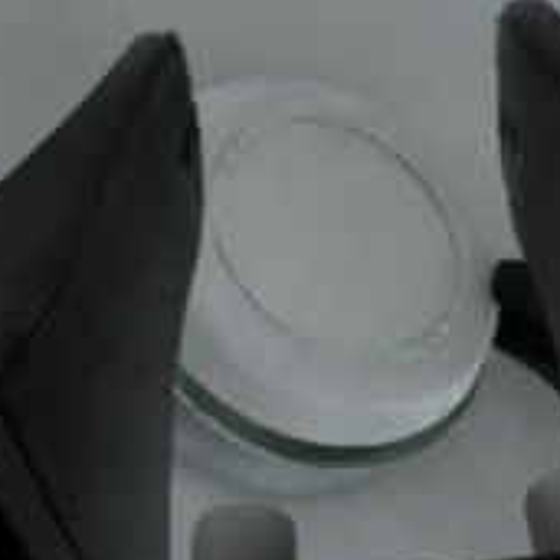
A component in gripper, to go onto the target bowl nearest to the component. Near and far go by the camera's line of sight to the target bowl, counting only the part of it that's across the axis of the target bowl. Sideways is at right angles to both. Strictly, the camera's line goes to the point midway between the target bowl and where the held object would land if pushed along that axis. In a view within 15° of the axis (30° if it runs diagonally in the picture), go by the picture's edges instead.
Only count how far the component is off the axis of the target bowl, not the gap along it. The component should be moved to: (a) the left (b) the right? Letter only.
b
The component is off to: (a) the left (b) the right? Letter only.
a
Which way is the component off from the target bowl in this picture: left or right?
left
